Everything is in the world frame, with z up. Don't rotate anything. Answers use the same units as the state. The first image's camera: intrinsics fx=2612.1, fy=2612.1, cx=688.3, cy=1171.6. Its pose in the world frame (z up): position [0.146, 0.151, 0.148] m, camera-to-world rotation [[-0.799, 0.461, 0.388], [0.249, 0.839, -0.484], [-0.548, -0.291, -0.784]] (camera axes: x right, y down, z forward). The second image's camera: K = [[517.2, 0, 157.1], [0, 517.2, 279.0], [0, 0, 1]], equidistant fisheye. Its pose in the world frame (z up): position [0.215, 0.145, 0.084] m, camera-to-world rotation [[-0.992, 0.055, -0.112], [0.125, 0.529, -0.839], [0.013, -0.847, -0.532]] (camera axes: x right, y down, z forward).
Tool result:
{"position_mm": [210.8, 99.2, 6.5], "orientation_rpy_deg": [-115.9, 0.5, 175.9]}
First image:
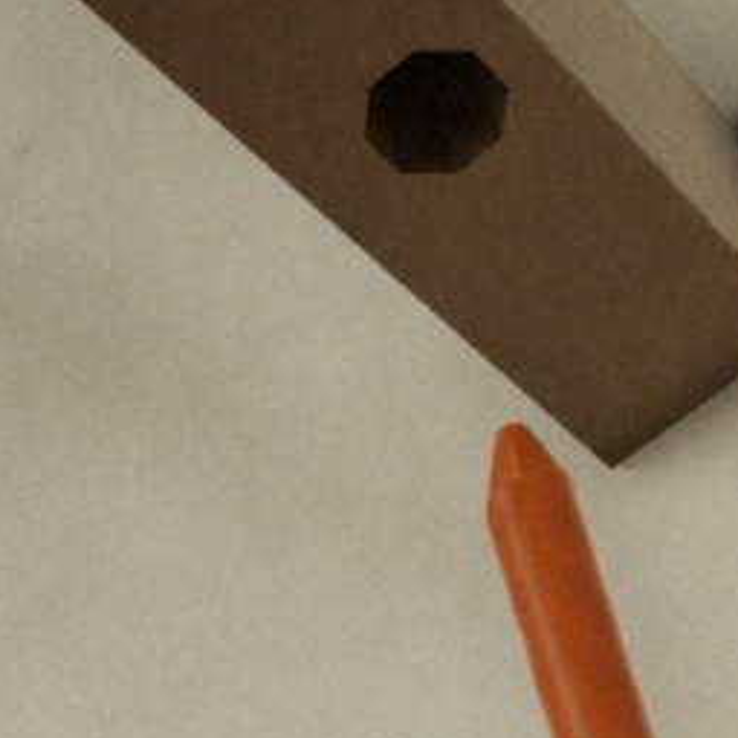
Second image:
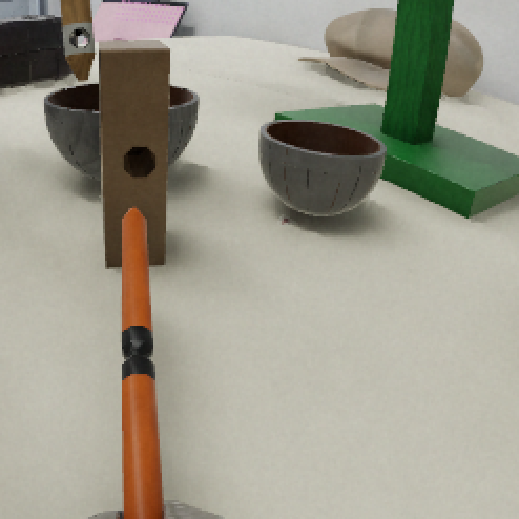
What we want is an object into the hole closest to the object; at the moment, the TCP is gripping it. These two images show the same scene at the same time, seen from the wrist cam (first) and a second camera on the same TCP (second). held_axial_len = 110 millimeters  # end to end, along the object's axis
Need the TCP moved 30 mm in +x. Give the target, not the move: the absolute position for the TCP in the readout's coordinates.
[240.8, 99.2, 6.5]
